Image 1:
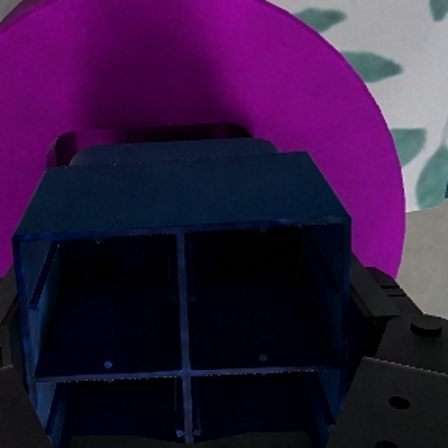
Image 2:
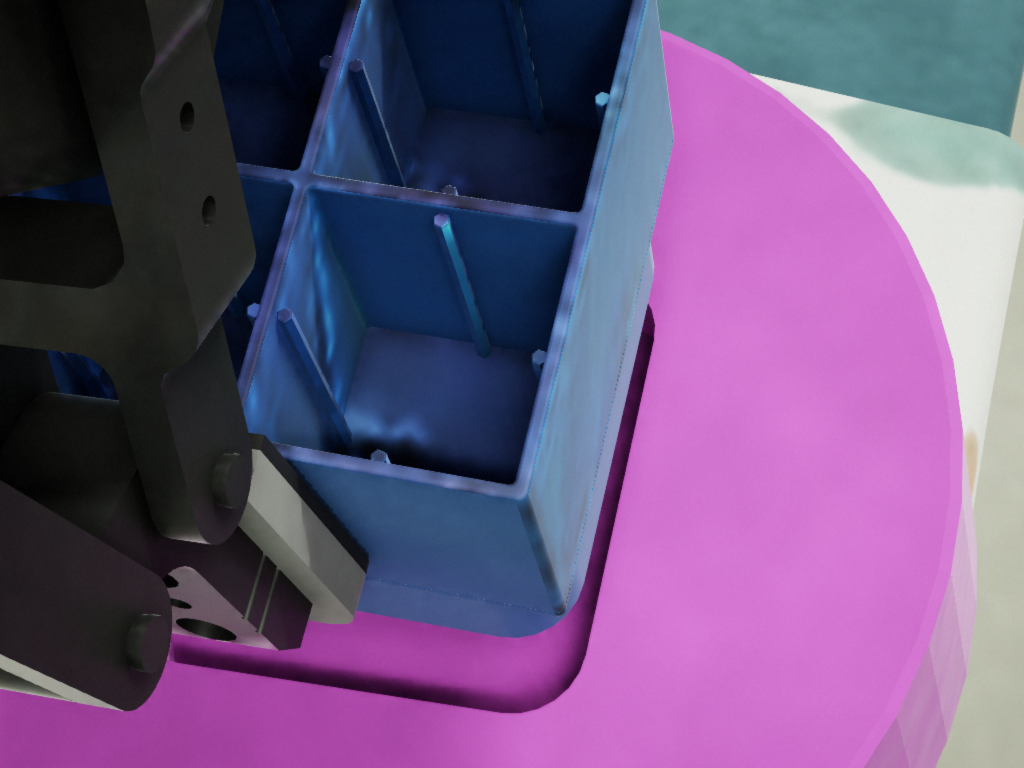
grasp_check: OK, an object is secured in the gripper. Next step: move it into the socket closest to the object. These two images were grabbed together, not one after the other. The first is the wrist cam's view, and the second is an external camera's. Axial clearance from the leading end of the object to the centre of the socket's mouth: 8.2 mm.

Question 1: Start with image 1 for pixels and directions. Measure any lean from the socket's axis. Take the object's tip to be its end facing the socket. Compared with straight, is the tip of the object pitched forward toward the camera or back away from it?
The tip is pitched forward toward the camera.
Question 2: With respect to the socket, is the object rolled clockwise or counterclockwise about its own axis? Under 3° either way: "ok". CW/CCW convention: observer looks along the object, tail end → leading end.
ok
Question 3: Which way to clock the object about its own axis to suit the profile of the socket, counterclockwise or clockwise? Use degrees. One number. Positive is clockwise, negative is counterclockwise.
-1
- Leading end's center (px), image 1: (179, 240)
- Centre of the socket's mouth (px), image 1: (156, 229)
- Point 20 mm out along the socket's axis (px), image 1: (154, 256)
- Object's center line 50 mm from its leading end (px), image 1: (185, 357)
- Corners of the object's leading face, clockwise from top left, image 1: (65, 145), (284, 135), (284, 328), (83, 336)
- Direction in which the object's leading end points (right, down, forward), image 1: [0.02, -0.27, 0.96]
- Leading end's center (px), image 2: (394, 392)
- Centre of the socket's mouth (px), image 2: (393, 465)
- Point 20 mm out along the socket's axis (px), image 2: (349, 399)
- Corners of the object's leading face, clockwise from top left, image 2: (238, 163), (666, 224), (569, 650), (112, 566)
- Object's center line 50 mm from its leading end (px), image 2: (311, 199)
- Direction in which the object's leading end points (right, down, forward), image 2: [0.13, 0.41, 0.90]
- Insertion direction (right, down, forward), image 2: [0.22, 0.43, 0.88]
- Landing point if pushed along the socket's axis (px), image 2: (410, 419)
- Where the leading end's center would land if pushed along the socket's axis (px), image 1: (178, 230)
